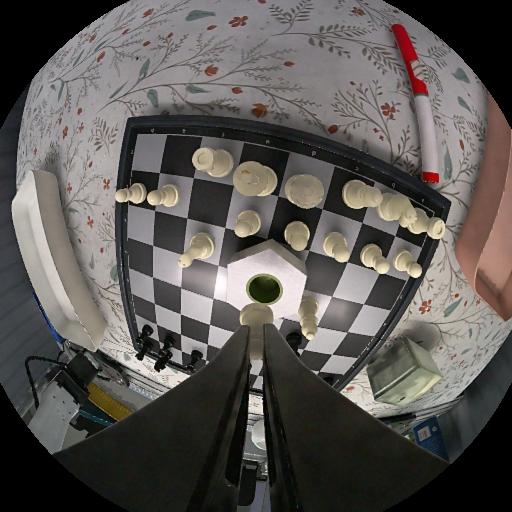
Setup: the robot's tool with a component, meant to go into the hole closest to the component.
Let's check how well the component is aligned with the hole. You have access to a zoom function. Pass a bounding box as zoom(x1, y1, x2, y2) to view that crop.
zoom(180, 240, 330, 390)
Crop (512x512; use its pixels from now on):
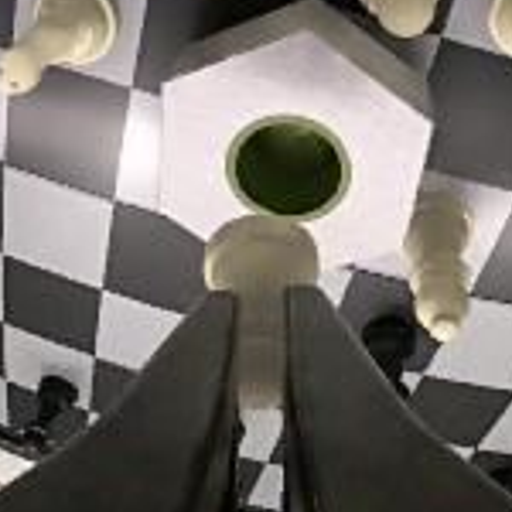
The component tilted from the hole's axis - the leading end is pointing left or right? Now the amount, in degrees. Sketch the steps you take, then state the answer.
Leading end at [261, 254]
20 mm back along its center line: [260, 376]
If it were straight, that would be at [235, 362]
The difference has a component of 27.7 px right
At about 9.04 px/mm, that's 27.7 / 9.04 = 3.1 mm
Its back end leans asin(3.1 / 20) = 9° that way, so its leading end points left
So: Left, 9°
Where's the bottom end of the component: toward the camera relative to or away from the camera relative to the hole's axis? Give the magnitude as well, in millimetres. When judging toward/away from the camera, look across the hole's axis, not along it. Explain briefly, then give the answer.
Leading end at [261, 254], hole at [287, 171]
Gap along the axis ≈ 29.0 mm
Pushed straight in, it lands at [286, 150]
Its miss has a component of 20.3 px toward the camera
Scale that way ≈ 4.99 px/mm
Offset = 20.3 / 4.99 = 4.1 mm
So: Toward, 4.1 mm
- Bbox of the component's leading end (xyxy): [205, 212, 318, 292]
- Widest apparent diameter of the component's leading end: 113 px
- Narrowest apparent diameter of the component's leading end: 79 px
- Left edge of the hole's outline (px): [234, 159]
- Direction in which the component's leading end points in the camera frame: [0.01, -0.46, 0.89]
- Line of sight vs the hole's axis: 32°
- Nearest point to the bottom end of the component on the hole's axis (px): [264, 278]
